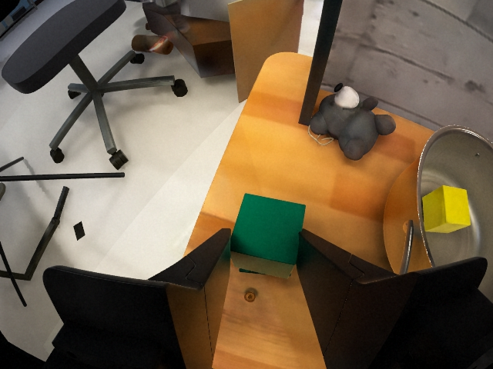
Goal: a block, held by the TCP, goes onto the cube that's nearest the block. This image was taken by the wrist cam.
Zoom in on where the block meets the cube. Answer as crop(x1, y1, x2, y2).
crop(210, 190, 320, 300)
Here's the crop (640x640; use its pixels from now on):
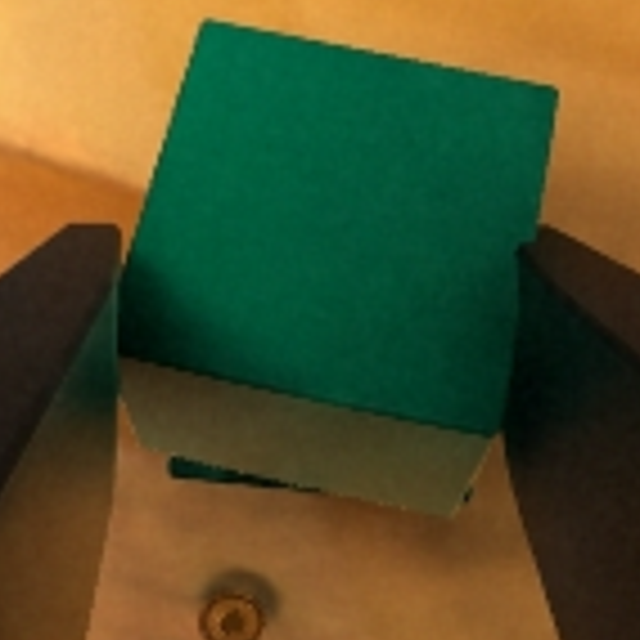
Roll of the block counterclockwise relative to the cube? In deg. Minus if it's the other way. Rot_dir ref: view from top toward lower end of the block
-8
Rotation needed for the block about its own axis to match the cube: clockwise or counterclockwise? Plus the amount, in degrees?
counterclockwise, 8°
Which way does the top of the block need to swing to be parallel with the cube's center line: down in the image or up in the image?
down
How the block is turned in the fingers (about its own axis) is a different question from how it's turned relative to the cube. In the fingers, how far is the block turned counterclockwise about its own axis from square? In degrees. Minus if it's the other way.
-15
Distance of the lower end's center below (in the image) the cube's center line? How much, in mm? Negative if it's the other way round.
0.1
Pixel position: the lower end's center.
(330, 339)
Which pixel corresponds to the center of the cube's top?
(334, 343)
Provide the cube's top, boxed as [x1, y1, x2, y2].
[164, 182, 496, 506]
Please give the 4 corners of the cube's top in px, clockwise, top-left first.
(200, 182), (496, 209), (471, 506), (164, 477)
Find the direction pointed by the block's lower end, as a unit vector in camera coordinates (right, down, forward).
[0.05, 0.56, 0.83]
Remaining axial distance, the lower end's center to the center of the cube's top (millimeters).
Hard to tell when looking along the axis: about 0 to 13 mm. A side view would help.
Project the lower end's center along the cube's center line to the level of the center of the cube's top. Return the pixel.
(328, 345)
